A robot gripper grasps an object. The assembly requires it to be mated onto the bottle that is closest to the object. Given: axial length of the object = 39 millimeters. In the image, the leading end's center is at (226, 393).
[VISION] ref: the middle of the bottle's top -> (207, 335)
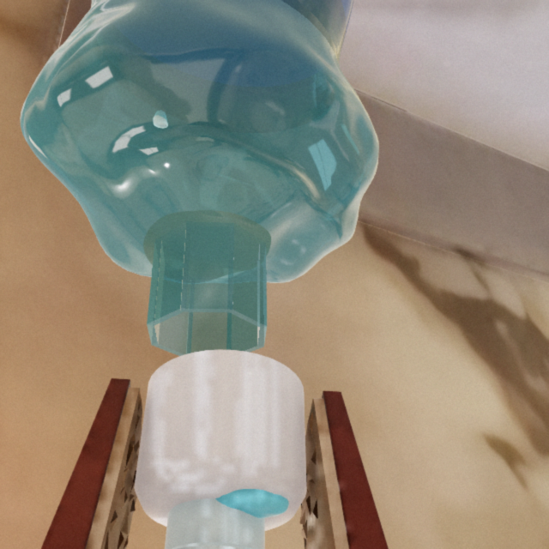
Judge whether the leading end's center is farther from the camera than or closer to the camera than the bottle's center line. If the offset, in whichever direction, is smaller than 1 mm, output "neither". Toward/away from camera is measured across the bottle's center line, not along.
Farther
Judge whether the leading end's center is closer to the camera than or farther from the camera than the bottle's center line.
Farther
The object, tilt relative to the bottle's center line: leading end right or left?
Right
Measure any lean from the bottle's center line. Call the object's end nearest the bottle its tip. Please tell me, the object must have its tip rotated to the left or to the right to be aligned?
To the left.
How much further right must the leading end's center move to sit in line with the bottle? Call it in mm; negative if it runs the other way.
-4
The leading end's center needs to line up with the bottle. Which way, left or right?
Left
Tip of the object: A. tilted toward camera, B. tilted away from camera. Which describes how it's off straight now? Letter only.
B
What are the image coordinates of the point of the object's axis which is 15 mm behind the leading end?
(222, 465)
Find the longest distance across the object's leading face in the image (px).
155
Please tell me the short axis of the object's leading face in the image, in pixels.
81
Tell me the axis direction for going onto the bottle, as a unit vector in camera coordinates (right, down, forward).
[-0.02, -0.86, 0.52]
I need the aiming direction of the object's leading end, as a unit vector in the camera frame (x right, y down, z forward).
[0.00, -0.75, 0.66]
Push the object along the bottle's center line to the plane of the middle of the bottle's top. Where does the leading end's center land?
(227, 340)
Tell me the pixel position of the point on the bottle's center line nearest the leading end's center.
(205, 389)
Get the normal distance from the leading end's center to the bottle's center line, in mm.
5
